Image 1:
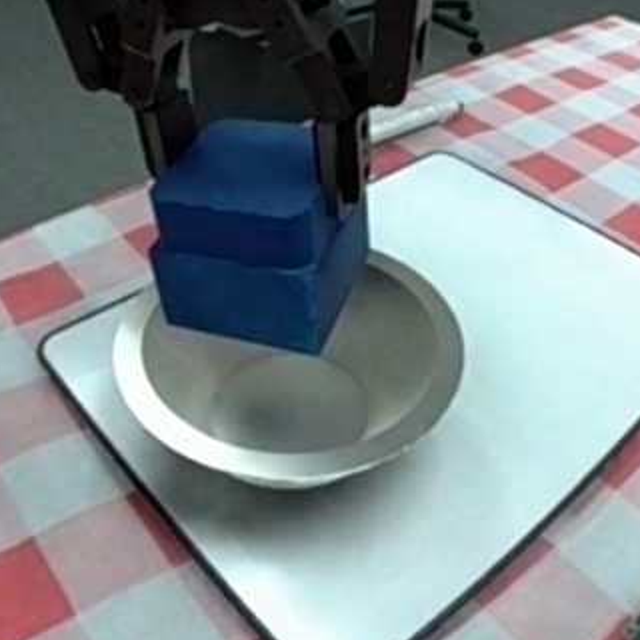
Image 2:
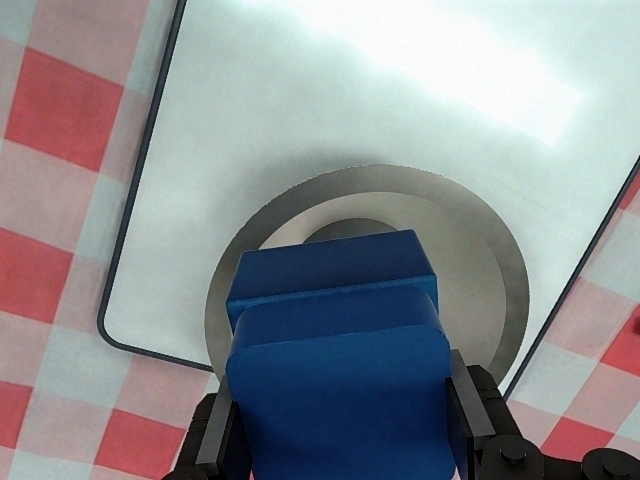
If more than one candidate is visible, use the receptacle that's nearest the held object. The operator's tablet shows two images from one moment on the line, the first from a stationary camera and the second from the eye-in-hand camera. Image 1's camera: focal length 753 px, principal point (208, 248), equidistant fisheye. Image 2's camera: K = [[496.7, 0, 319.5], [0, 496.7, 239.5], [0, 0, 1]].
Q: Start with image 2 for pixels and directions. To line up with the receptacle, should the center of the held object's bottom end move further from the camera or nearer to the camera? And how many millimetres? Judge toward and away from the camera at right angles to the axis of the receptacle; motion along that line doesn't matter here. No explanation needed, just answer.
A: further, 15.8 mm

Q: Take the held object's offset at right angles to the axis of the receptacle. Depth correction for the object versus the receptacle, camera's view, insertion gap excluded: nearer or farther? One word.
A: farther

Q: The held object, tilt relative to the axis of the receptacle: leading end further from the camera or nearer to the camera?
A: nearer

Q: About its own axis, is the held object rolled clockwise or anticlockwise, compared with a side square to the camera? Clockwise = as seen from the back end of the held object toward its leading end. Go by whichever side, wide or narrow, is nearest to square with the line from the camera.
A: anticlockwise

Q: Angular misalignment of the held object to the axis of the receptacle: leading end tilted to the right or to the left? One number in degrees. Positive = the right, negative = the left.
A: 5

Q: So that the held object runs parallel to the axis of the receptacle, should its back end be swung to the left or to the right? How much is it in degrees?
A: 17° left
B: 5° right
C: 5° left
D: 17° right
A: B
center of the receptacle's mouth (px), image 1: (289, 336)
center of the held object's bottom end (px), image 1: (271, 288)
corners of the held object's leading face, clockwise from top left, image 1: (233, 232), (371, 252), (319, 359), (165, 326)
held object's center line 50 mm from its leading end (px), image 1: (255, 182)
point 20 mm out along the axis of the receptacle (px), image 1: (289, 296)
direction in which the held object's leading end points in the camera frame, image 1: [0.17, 0.80, 0.58]
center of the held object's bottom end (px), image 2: (338, 313)
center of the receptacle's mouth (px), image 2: (370, 326)
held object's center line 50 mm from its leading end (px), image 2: (345, 403)
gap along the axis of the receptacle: 9.1 mm
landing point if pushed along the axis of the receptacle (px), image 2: (335, 302)
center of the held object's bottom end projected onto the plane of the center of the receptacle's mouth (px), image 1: (272, 306)

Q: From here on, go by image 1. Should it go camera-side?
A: Yes.
